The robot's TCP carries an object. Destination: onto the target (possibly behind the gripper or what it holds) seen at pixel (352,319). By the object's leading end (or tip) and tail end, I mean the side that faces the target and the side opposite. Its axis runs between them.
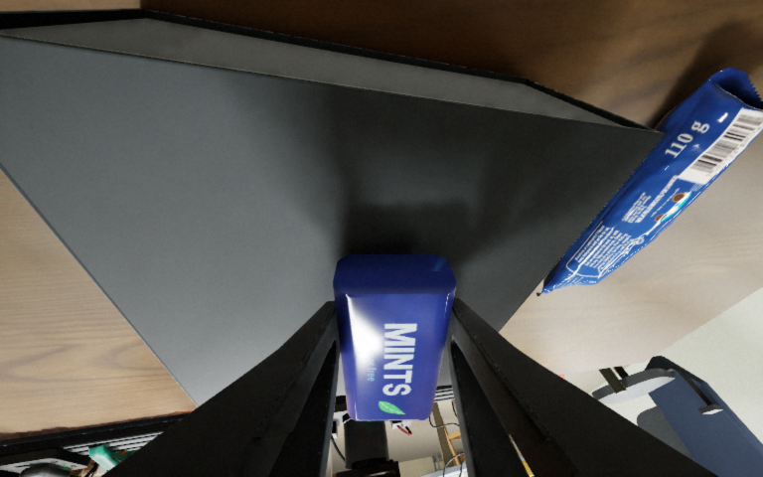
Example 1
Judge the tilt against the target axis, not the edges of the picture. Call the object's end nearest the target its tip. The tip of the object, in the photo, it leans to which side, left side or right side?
right
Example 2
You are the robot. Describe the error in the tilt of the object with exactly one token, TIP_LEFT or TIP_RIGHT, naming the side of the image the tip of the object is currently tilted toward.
TIP_RIGHT
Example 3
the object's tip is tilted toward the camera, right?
no
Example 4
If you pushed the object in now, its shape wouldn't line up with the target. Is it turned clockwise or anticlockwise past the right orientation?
It's turned anticlockwise past it.
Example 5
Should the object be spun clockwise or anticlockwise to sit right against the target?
clockwise
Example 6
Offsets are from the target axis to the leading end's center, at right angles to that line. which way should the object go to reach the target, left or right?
left
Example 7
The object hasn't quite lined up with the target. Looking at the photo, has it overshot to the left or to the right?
It has overshot to the right.
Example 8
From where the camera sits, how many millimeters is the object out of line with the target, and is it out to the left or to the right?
17.3 mm, to the right
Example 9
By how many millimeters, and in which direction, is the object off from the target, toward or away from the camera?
8.0 mm toward the camera
